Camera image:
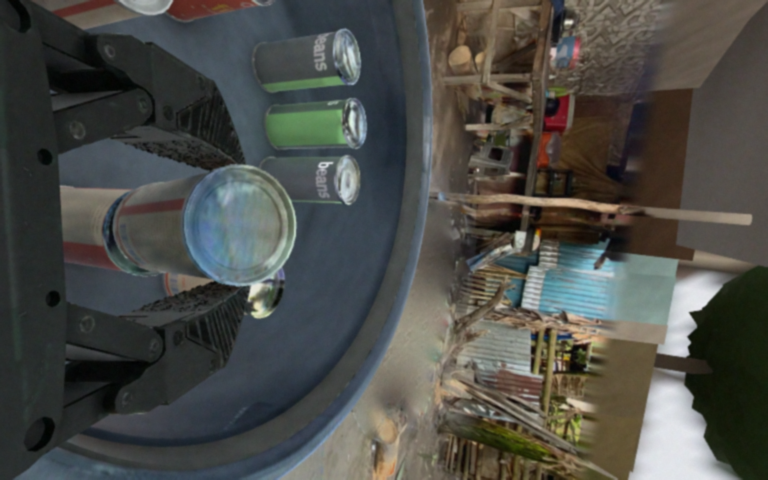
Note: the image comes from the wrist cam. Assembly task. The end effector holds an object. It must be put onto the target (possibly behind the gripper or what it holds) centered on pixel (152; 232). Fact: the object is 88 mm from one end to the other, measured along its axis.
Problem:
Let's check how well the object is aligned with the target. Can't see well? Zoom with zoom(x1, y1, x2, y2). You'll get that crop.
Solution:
zoom(20, 60, 410, 450)
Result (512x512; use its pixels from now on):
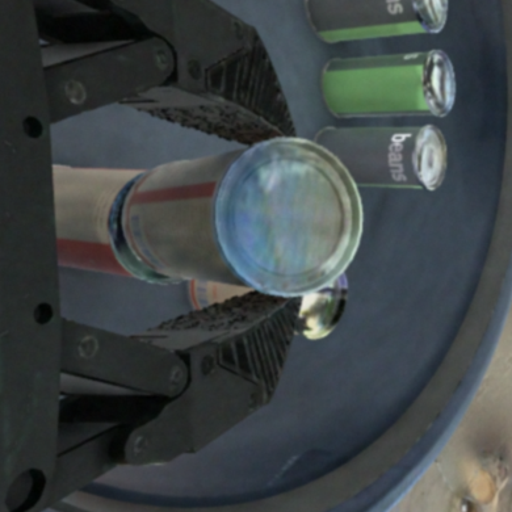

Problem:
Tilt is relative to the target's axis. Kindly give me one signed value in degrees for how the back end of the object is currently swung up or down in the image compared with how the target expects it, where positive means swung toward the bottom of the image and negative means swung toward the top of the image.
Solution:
-2°

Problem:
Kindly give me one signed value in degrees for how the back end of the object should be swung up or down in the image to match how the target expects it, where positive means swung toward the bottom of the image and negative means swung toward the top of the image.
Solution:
+2°

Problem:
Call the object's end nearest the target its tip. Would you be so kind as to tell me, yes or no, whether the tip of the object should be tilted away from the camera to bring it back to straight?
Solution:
No
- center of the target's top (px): [174, 226]
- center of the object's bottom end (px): [190, 220]
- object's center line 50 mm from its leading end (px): [243, 218]
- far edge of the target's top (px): [223, 230]
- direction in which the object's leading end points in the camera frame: [-0.76, -0.01, 0.65]
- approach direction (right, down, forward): [-0.91, -0.07, 0.40]
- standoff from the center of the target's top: 9.9 mm
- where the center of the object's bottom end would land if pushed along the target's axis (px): [175, 218]
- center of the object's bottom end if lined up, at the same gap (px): [189, 227]
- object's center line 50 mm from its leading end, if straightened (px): [278, 227]
